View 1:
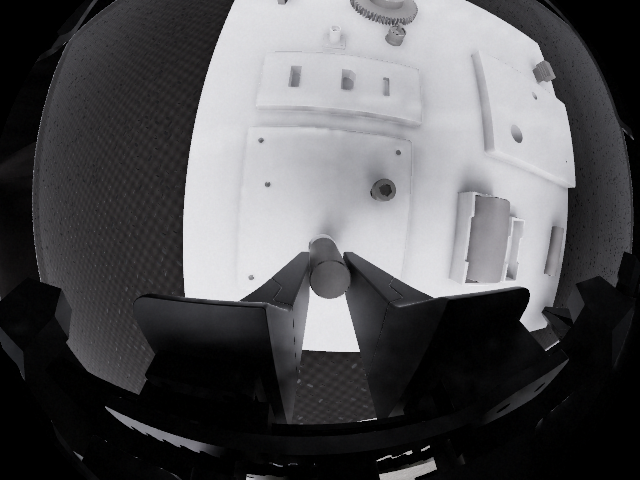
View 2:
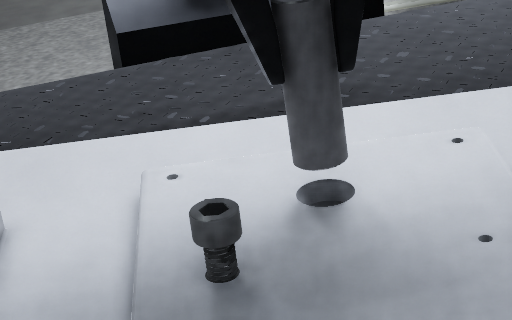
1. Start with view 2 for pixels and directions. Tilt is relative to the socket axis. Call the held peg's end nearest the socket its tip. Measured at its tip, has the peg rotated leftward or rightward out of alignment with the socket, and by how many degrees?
Rightward, 2°

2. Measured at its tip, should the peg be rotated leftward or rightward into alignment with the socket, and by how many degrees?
Leftward, 2°

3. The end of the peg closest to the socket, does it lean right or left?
It leans right.

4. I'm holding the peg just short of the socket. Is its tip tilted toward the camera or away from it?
Toward the camera.

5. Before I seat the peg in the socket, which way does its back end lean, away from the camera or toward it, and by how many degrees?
Away from the camera, by 4 degrees.
